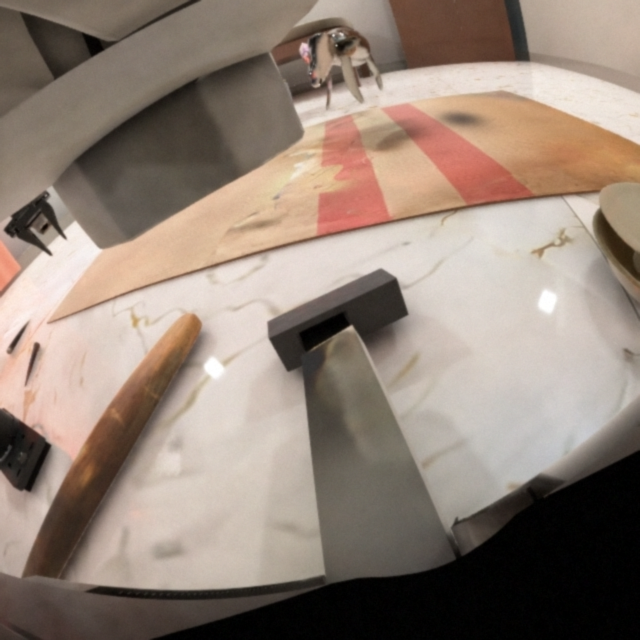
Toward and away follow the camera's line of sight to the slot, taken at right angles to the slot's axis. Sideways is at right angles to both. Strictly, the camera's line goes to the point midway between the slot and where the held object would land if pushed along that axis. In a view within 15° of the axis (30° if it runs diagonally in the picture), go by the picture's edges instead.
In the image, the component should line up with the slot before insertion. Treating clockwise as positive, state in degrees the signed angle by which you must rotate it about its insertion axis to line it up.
+9°
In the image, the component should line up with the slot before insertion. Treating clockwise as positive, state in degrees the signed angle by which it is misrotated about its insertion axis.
-9°
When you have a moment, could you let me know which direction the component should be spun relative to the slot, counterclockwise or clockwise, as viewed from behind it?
Clockwise
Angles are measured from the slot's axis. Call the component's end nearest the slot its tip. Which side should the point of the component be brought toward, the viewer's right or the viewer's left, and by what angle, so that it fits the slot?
The viewer's left, 4°
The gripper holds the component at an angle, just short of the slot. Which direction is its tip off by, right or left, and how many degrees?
Right, 4 degrees
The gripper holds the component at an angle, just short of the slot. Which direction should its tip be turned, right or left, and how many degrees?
Left, 4 degrees
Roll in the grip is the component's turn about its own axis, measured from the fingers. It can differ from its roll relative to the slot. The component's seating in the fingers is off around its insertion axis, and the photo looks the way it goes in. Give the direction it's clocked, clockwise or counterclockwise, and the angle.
counterclockwise, 8°
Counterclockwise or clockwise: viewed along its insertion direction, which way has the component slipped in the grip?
It has slipped counterclockwise in the grip.
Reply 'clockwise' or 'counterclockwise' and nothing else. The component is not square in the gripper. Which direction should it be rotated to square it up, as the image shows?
clockwise
